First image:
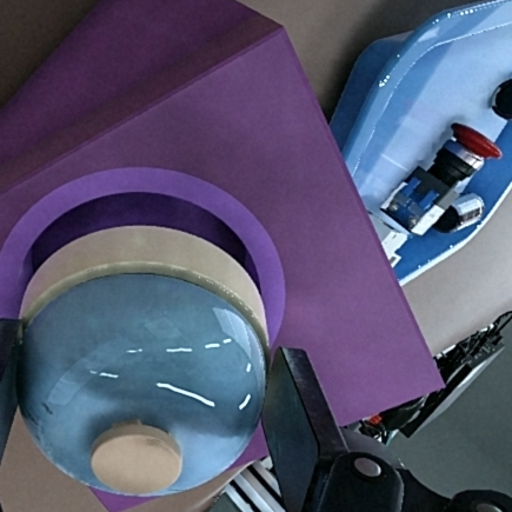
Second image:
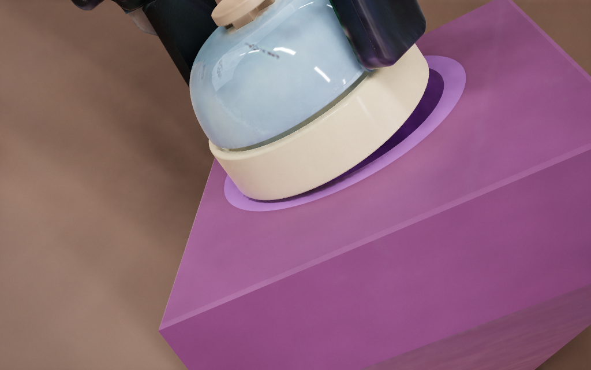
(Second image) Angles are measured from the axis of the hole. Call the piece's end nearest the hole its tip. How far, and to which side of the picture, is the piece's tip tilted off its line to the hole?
6° to the right
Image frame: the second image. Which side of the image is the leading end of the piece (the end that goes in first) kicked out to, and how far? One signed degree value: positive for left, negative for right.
-6°
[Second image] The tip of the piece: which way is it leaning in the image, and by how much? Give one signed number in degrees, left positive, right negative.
-6°
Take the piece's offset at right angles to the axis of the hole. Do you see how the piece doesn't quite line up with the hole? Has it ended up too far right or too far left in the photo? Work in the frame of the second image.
It's ended up too far left.
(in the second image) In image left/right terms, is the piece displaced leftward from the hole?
Yes
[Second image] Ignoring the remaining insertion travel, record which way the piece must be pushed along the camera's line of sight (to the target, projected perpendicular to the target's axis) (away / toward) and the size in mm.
Away, 4.0 mm
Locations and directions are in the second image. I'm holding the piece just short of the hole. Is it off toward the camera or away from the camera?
It's off toward the camera.
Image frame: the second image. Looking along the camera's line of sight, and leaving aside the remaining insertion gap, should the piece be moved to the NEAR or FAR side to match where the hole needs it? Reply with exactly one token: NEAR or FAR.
FAR
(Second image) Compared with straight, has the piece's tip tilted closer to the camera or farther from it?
Farther from the camera.
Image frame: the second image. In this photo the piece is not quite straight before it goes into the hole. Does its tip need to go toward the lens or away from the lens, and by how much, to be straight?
Toward the lens, 4°
